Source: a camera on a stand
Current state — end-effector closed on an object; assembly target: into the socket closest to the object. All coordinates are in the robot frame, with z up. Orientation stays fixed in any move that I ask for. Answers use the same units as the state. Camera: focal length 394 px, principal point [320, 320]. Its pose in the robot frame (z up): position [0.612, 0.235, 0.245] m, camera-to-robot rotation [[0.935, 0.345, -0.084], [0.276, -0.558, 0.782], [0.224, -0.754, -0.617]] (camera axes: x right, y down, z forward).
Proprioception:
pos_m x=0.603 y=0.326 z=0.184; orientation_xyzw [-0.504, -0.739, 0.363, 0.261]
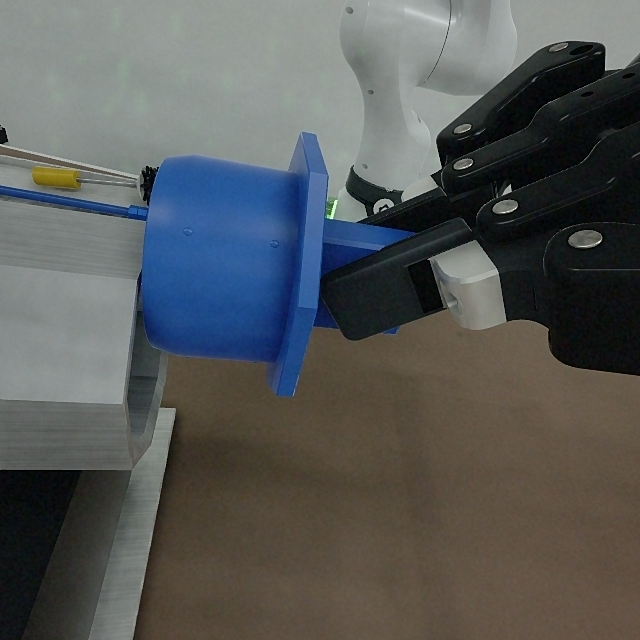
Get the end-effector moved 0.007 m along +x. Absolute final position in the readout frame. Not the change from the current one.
x=0.610 y=0.326 z=0.184
